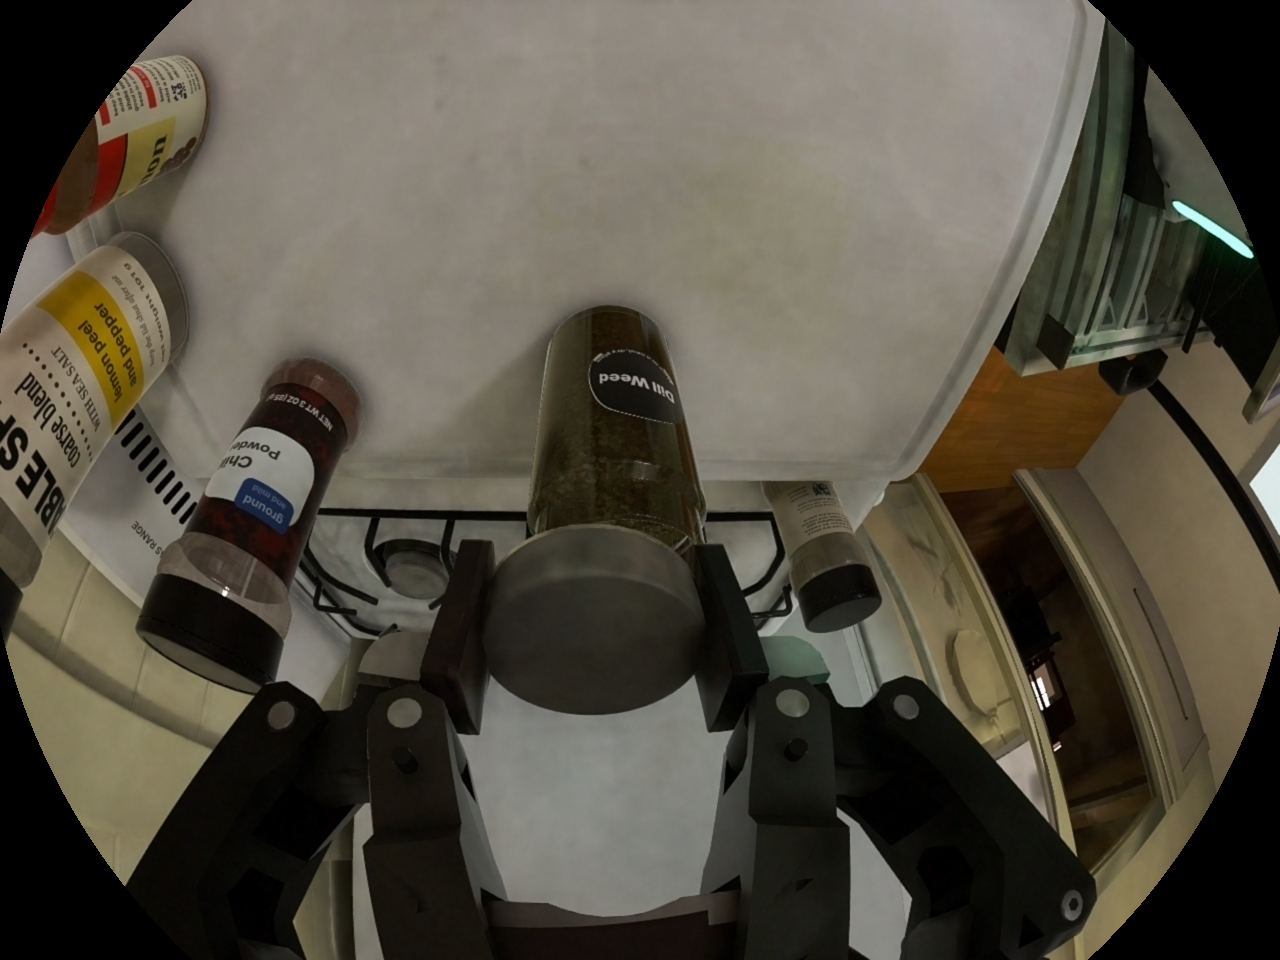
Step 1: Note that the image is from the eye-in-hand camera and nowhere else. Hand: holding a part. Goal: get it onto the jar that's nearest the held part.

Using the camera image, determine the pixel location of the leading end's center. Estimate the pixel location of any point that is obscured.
[592, 609]

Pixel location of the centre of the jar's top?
[620, 568]

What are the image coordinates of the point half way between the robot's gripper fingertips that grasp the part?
[591, 566]

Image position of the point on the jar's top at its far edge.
[620, 606]

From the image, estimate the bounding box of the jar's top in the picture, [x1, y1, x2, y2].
[533, 515, 707, 605]

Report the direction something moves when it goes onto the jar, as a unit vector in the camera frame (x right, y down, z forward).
[-0.08, -0.74, 0.66]

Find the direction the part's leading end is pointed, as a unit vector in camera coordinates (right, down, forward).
[-0.10, -0.49, 0.86]

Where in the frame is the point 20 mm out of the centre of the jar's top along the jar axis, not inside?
[626, 651]

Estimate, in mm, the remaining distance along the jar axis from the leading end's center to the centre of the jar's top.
10.1 mm

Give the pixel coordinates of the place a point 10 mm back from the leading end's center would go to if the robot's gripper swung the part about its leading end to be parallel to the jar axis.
[593, 652]

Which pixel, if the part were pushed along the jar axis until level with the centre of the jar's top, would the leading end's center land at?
[591, 568]

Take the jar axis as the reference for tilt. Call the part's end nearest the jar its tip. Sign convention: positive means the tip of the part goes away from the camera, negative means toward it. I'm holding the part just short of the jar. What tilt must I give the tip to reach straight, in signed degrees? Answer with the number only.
-18

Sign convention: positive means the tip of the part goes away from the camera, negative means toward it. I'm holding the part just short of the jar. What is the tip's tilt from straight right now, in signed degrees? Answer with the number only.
18
